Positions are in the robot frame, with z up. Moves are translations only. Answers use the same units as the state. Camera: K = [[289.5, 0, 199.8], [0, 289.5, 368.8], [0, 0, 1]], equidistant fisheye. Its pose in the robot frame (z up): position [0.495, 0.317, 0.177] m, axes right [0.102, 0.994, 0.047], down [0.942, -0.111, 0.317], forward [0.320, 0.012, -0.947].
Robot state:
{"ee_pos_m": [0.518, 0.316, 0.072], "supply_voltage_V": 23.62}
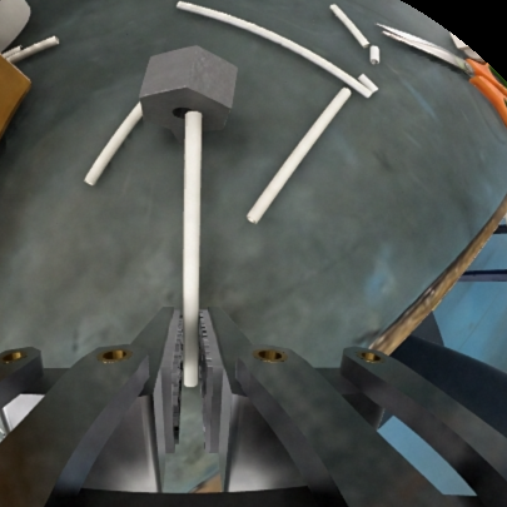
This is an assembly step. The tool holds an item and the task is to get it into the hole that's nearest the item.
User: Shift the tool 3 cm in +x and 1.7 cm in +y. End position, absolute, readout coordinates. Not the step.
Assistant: [0.548, 0.333, 0.072]
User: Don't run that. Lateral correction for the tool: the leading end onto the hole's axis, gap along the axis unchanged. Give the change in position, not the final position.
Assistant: [-0.001, -0.004, -0.003]
